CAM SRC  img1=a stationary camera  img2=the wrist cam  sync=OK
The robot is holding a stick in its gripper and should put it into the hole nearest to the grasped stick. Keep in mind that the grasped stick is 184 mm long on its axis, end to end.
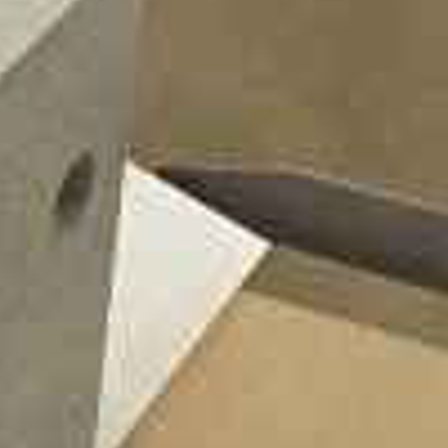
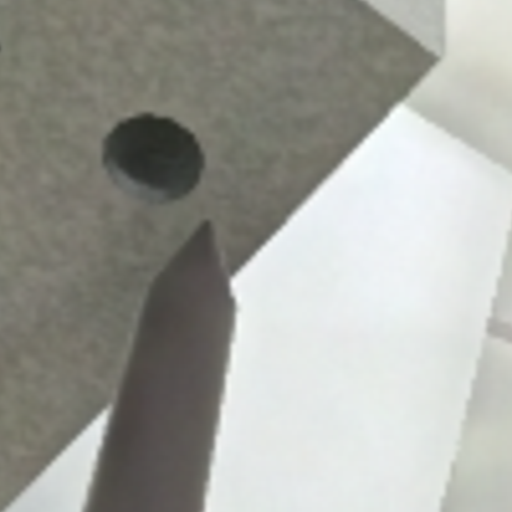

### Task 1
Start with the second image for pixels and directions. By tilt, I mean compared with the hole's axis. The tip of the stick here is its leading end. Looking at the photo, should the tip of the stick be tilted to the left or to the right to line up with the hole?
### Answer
To the right.

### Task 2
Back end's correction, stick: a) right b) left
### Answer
b

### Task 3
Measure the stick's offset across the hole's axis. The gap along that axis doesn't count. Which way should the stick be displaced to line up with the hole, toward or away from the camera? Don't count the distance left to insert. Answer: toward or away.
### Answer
toward

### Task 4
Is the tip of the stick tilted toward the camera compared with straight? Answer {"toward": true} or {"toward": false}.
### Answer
{"toward": false}

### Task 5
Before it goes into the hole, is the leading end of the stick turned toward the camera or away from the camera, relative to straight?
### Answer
away

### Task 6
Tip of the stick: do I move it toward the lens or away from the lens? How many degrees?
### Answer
Toward the lens, 3°

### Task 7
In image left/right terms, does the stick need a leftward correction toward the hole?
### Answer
Yes

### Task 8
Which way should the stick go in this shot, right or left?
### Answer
It should go left.

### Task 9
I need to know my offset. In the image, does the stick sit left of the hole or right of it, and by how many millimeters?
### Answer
Right of it, 6.7 mm
